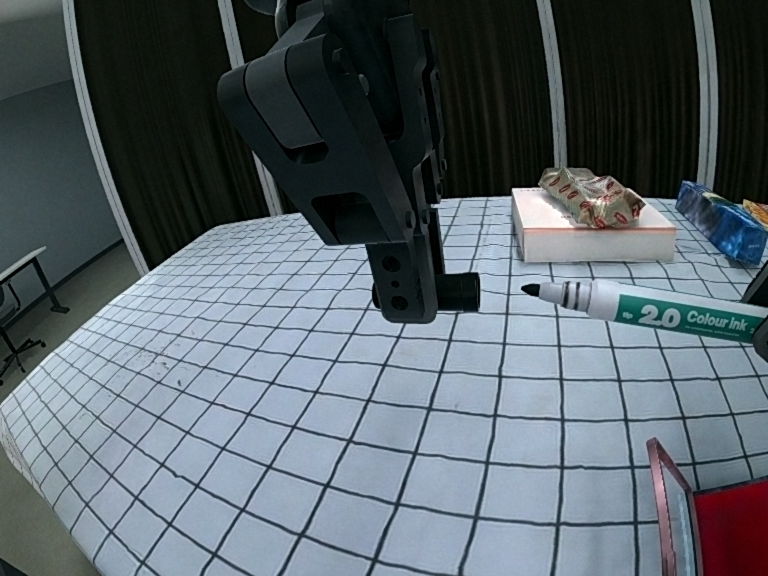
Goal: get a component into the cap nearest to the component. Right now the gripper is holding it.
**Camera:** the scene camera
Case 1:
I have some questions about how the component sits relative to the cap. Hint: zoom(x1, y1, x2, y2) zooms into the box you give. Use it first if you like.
zoom(460, 230, 610, 380)
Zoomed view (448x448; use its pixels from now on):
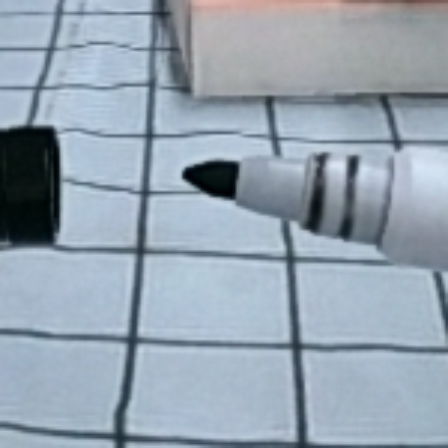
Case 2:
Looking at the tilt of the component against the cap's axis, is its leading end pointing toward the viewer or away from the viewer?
away
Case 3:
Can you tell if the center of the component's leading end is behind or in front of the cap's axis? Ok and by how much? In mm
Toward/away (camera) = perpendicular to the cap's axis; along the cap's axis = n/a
Hard to tell from this view: somewhere between 1.0 mm behind and 22.0 mm behind. I'd look again from closer, or from another side.
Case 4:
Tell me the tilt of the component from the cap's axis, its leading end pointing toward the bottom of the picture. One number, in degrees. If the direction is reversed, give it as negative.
-9
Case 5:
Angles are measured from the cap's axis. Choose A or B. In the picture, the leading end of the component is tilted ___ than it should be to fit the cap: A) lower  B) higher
B
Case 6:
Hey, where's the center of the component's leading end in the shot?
(182,173)
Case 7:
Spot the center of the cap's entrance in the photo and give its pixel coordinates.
(57,185)
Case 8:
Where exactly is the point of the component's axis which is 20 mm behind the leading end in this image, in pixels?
(321,193)
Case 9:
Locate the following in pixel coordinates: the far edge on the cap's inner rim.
(60,185)
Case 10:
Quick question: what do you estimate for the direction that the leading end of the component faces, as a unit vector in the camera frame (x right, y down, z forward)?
[-0.88, -0.14, 0.46]
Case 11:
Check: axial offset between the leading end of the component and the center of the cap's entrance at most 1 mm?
no
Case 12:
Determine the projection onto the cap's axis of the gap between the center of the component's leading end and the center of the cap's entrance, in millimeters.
17.4 mm
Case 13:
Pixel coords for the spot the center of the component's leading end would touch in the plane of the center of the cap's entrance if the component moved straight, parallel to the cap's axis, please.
(61,175)
